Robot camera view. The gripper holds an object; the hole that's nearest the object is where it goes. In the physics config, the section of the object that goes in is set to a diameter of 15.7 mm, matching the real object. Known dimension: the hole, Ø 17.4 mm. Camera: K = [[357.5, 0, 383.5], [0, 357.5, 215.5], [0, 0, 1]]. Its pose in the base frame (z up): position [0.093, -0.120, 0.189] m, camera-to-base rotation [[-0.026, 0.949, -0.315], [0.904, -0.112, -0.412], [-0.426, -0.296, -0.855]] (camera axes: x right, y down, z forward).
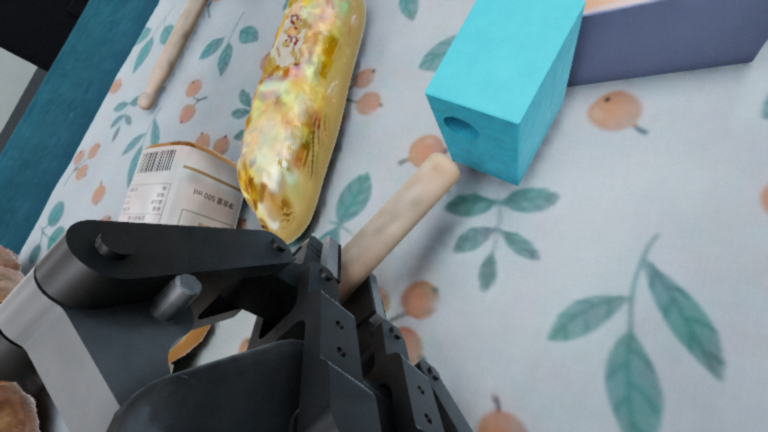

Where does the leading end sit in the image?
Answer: (451, 160)
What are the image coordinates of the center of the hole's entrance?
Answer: (461, 128)
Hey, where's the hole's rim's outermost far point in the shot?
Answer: (458, 134)
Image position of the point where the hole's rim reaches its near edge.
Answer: (465, 121)
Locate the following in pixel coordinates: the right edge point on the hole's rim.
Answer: (479, 137)
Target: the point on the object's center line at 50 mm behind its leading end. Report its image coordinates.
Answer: (370, 246)
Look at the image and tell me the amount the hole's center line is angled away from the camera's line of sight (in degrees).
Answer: 69 degrees
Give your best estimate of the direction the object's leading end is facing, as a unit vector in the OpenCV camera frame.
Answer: [0.69, -0.73, 0.05]
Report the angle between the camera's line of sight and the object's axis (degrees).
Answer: 74 degrees
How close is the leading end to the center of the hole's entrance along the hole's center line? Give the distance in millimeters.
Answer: 16.2 mm
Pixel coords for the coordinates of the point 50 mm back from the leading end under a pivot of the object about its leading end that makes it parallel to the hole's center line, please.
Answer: (393, 264)
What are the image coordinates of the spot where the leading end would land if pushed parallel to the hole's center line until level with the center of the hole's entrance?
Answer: (469, 127)
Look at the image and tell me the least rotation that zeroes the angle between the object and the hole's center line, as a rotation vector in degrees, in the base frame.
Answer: [4, 6, 12]
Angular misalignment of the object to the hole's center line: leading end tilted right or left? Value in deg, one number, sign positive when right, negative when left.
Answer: +14
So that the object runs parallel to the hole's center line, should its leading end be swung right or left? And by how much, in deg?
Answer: left, 14 degrees
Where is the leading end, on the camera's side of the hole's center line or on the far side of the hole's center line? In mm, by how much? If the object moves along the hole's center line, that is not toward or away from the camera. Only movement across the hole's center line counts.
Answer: camera's side, 4.4 mm
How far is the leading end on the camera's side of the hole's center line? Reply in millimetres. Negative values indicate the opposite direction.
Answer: +4.4
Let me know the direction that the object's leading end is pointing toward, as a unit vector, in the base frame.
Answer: [-0.72, 0.68, -0.12]
